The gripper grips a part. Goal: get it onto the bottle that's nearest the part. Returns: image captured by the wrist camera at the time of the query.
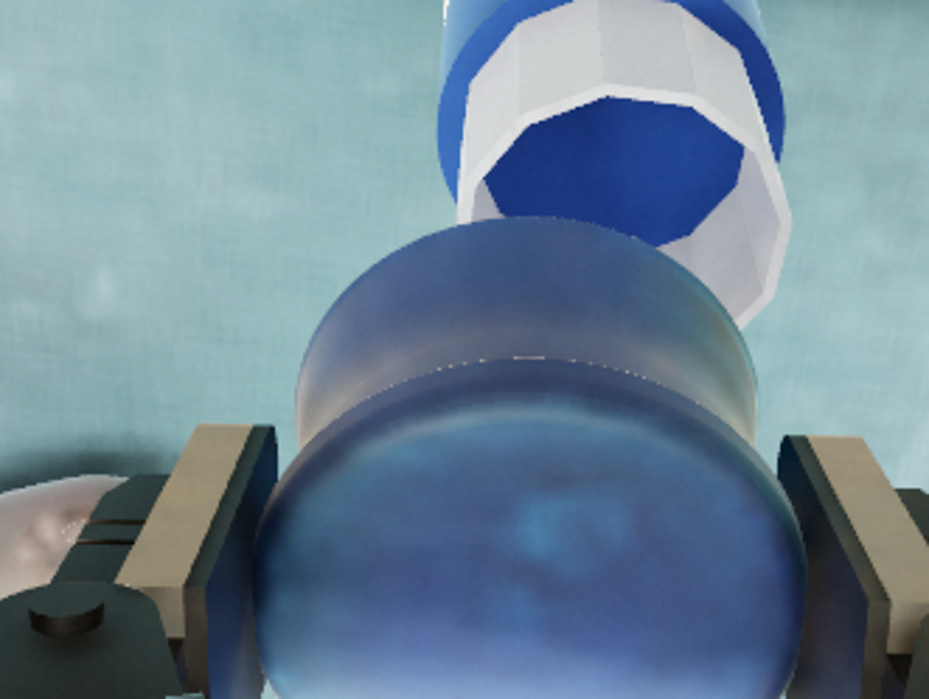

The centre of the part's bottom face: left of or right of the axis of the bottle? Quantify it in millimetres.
11 mm left

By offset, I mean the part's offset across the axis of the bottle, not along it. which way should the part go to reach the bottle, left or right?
right
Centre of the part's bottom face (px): [526, 419]
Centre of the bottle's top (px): [621, 240]
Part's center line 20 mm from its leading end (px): [527, 542]
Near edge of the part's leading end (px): [510, 213]
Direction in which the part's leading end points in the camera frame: [0.02, -0.53, 0.85]

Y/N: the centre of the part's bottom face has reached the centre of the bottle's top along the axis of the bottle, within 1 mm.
No
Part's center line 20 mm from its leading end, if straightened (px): [527, 544]
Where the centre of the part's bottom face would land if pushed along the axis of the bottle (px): [525, 255]
